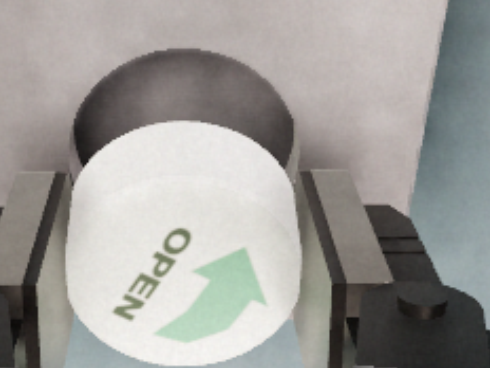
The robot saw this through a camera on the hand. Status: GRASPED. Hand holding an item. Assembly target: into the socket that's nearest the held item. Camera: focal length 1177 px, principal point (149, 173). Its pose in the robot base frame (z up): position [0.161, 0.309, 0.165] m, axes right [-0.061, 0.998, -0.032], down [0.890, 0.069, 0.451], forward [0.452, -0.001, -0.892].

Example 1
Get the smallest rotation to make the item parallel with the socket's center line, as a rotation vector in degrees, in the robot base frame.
[1, -7, 0]
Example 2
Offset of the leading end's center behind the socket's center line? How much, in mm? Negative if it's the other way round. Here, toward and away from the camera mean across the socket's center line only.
6.2
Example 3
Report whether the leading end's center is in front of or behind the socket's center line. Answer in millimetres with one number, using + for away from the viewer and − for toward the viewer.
6.2
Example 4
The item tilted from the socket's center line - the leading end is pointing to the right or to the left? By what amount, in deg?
Left, 1°
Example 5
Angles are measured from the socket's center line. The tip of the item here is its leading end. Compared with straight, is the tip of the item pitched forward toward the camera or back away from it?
The tip is pitched forward toward the camera.
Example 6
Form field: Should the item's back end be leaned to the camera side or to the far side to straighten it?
The back end should be leaned 7° to the camera side.
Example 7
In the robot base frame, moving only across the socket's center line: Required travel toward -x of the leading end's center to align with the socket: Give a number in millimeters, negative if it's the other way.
6.2
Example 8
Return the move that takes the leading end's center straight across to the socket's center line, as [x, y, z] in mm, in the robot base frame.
[-6.2, -0.4, 0.0]
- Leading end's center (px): (182, 218)
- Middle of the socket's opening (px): (183, 156)
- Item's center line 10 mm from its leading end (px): (183, 262)
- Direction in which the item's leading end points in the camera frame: [0.02, -0.56, 0.83]
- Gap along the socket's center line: 7.0 mm
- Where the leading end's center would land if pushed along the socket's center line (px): (182, 195)
